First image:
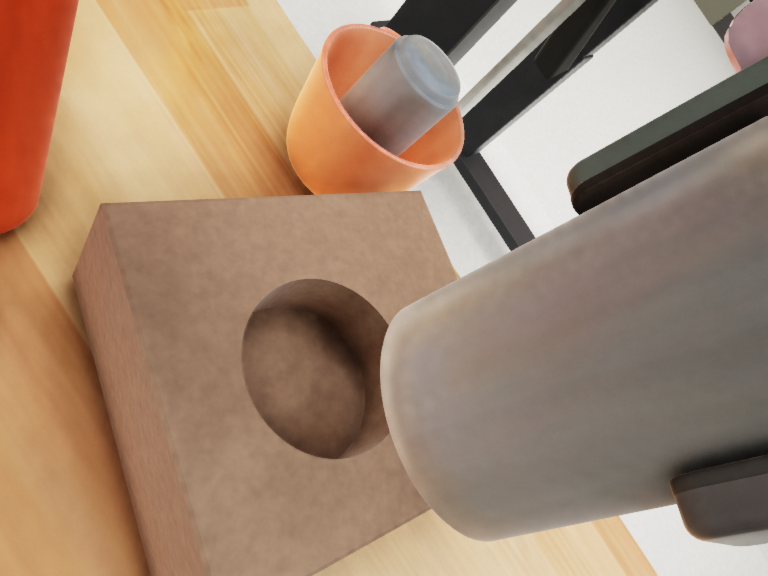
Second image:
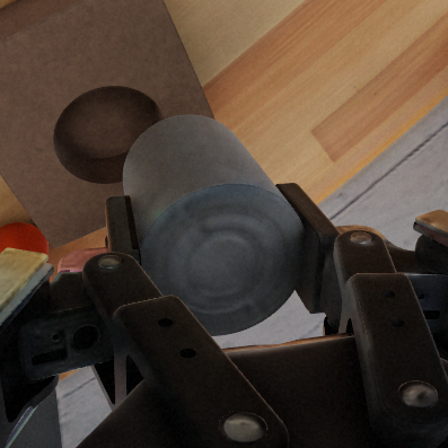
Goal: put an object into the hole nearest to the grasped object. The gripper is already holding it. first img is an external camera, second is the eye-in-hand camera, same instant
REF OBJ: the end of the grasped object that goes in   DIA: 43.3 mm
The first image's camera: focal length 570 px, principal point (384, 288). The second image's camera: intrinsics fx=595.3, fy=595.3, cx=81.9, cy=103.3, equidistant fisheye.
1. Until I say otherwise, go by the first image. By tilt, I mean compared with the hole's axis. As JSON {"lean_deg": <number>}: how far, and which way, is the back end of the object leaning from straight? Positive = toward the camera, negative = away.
{"lean_deg": -15}
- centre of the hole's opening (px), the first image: (330, 363)
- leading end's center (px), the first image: (459, 413)
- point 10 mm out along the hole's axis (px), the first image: (351, 350)
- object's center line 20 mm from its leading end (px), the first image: (558, 377)
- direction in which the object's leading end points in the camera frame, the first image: [-0.74, 0.41, 0.54]
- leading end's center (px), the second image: (185, 175)
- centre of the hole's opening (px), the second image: (110, 137)
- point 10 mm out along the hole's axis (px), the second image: (114, 150)
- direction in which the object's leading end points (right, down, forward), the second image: [0.01, -0.25, 0.97]
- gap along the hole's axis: 38.4 mm
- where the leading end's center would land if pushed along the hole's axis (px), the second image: (161, 120)
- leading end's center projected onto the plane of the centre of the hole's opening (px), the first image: (349, 451)
